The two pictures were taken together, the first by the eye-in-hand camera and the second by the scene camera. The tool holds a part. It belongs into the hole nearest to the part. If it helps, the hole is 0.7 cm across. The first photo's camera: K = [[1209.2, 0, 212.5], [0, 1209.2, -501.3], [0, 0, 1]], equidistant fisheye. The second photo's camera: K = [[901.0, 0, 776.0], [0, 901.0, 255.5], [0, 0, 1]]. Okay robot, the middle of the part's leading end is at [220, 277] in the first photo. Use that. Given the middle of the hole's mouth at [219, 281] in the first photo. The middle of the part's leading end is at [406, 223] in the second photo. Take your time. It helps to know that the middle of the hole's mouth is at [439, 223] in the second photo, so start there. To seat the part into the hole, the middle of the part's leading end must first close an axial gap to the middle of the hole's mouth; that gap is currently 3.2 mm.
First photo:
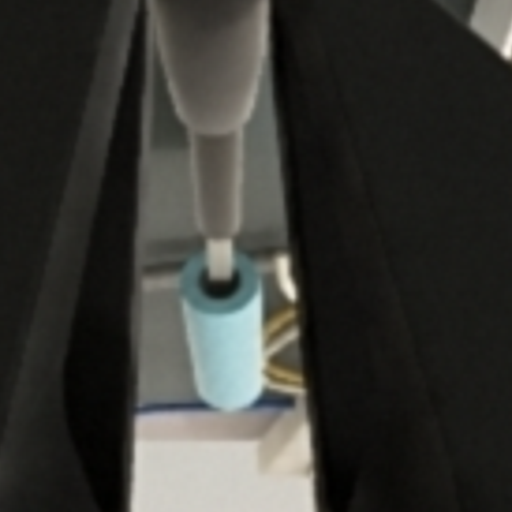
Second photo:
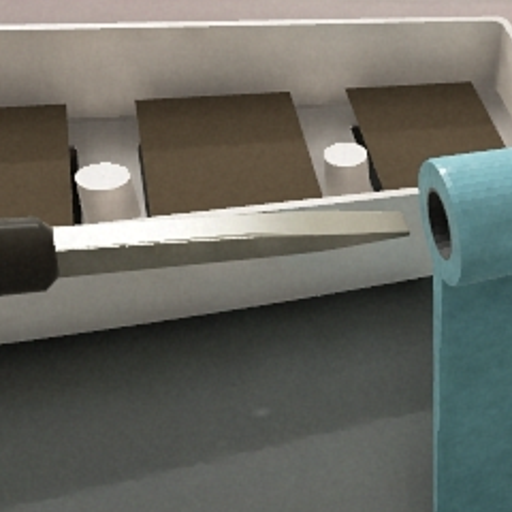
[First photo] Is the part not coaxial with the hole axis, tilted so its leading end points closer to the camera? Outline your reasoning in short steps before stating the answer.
If it were straight, the part would be seen about 23° from end-on
It's seen about 17° from end-on
Its rear end leans 23 - 17 = 6° closer to the camera, so its leading end points farther from the camera
So: No
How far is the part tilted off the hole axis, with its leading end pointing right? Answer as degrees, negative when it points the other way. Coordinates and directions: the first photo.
-1
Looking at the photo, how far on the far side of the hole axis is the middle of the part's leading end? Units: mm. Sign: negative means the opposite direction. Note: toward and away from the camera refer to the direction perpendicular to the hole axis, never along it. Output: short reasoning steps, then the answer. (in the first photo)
The first photo: leading end at [220, 277], hole at [219, 281]
The second photo: leading end at [406, 223], hole at [439, 223]
Let g be the gap along the axis, d the offset away from the first photo's camera, and s the offset to the right in the first photo
s ≈ 0.2 mm
In the first photo it looks 0.7 mm out along the axis: 0.39 g + 0.92 d = 0.7
In the second photo it looks 3.1 mm out along the axis: 0.97 g + 0.16 d + 0.2 s = 3.1
Solving: g = 3.3 mm, d = -0.6 mm
So: -0.6
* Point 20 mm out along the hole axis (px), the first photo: [215, 234]
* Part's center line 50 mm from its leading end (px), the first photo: [216, 172]
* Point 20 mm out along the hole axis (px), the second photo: [218, 263]
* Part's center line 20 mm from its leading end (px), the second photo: [171, 243]
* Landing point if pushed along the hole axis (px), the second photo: [438, 217]
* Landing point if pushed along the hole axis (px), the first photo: [221, 284]
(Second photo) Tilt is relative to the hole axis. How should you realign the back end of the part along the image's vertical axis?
Tilt it down
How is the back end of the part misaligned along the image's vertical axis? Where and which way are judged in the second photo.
Tilted up
